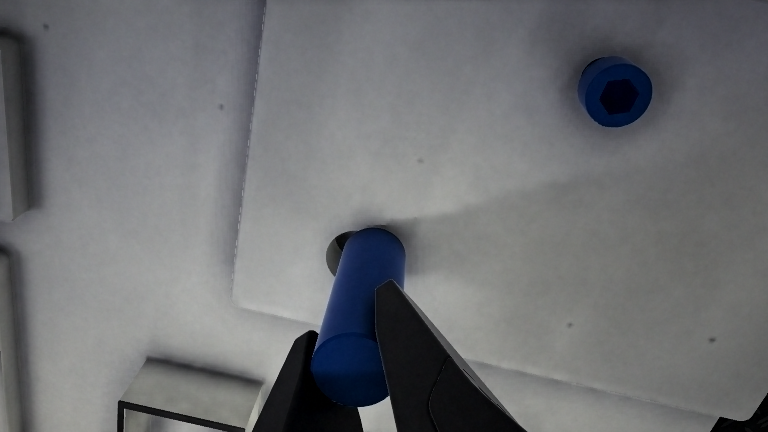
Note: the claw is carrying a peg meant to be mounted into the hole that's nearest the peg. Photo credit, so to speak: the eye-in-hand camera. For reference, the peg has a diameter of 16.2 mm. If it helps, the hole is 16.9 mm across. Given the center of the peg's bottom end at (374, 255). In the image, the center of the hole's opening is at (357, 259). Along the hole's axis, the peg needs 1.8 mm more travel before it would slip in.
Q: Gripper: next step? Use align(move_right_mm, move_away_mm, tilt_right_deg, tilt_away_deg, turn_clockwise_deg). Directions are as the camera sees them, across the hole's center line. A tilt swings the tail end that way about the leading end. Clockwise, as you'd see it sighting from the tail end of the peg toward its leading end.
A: align(-3.9, 3.2, -1, 5, 0)
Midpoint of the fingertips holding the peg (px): (356, 325)
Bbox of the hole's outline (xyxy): [326, 231, 389, 286]
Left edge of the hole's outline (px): (326, 252)
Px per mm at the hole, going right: 3.8
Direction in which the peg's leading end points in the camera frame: [0.06, -0.37, 0.93]
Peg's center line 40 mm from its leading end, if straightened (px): (354, 356)
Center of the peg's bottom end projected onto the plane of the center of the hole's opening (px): (374, 252)
